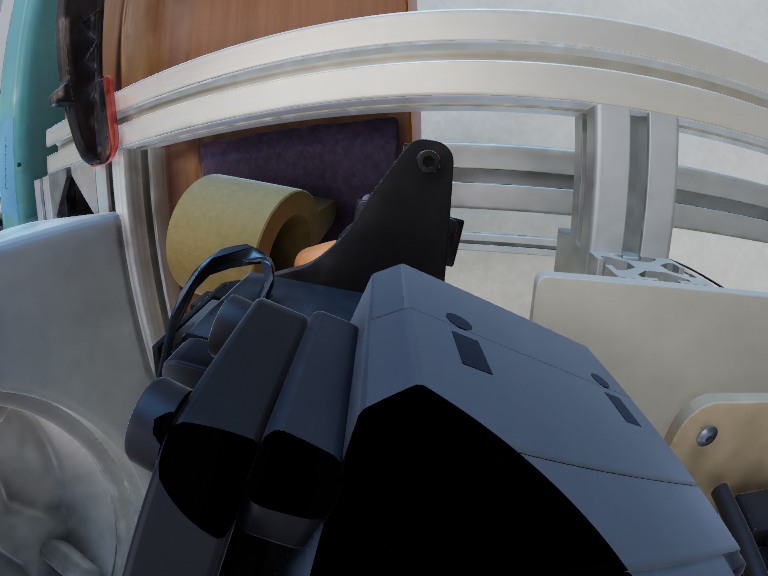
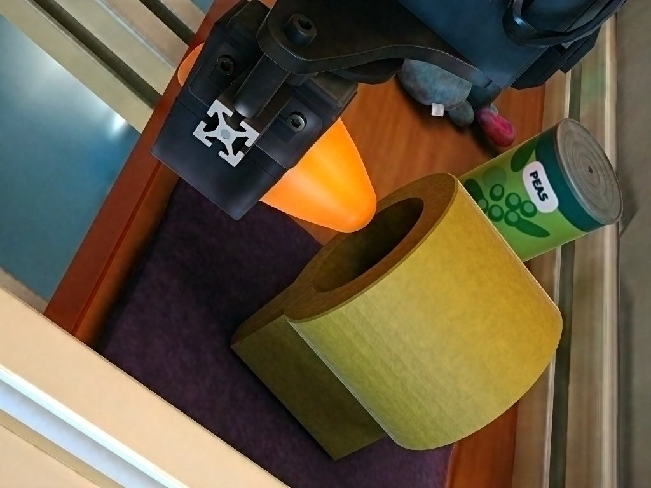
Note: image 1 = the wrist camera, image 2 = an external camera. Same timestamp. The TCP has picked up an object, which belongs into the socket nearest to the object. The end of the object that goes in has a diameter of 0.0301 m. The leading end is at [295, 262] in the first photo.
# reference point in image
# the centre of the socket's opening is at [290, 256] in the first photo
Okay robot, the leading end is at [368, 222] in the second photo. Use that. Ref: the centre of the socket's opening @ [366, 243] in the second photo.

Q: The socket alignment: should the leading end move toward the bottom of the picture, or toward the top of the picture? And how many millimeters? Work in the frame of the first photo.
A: Up, 2 mm
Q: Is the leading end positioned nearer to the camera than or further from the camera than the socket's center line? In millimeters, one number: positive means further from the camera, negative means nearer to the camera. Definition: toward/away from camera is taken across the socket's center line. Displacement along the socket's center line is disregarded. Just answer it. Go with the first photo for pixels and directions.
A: -4
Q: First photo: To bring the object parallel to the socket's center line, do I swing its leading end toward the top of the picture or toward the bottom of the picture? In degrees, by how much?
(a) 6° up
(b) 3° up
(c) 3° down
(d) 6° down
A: a
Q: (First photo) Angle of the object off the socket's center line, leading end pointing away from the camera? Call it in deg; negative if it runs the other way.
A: -5
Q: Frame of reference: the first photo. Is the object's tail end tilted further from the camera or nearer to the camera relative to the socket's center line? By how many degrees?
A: Further, 5°
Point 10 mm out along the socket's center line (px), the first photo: [311, 262]
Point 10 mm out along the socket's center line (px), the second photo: [342, 214]
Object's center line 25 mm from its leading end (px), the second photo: [294, 155]
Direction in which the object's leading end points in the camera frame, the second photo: [0.73, 0.65, 0.22]
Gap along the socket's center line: 5 mm
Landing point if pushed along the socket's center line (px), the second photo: [380, 236]
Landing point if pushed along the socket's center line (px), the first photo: [285, 259]
